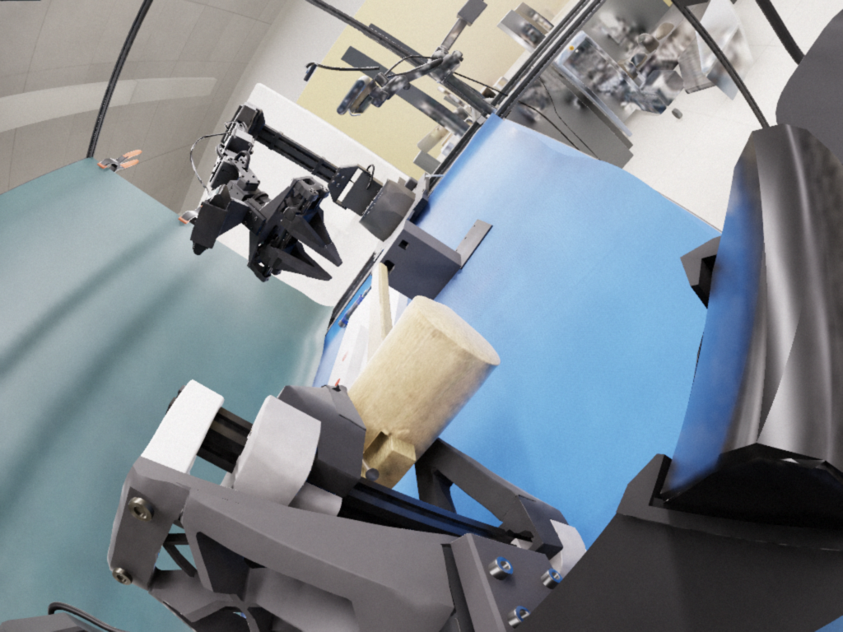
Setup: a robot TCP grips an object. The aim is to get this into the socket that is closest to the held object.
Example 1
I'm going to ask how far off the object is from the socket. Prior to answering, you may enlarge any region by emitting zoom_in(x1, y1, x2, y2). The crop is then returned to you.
zoom_in(310, 230, 410, 330)
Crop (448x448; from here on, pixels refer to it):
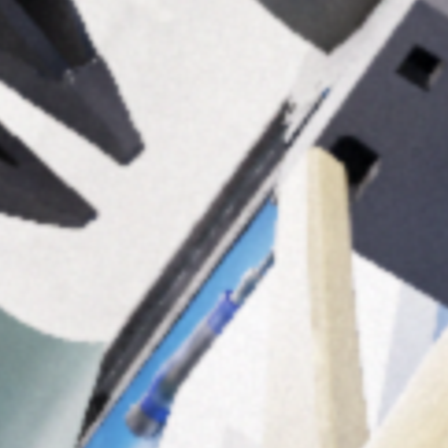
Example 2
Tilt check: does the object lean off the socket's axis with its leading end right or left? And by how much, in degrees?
Left, 5°
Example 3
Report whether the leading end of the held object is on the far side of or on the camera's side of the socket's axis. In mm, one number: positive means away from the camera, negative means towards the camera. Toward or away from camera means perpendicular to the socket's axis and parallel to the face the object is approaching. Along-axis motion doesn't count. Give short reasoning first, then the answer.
Leading end at (312, 183), socket at (346, 170)
Gap along the axis ≈ 25.8 mm
Pushed straight in, it lands at (327, 136)
Its miss has a component of 27.3 px towards the camera
Scale that way ≈ 3.46 px/mm
Offset = 27.3 / 3.46 = 7.9 mm
So: -7.9
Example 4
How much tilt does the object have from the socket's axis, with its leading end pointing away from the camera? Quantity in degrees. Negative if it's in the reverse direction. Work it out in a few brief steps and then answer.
If it were straight, the object would be seen about 29° from end-on
It's seen about 15° from end-on
Its tail end leans 29 - 15 = 14° towards the camera, so its leading end points away from the camera
So: 14
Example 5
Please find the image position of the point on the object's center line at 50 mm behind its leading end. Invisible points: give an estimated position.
(313, 241)
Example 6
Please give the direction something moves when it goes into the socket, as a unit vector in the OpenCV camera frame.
[0.05, -0.56, 0.83]
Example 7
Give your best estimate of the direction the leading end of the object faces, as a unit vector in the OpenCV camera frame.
[-0.10, -0.36, 0.93]
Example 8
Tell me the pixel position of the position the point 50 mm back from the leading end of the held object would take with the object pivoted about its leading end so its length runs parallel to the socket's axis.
(280, 289)
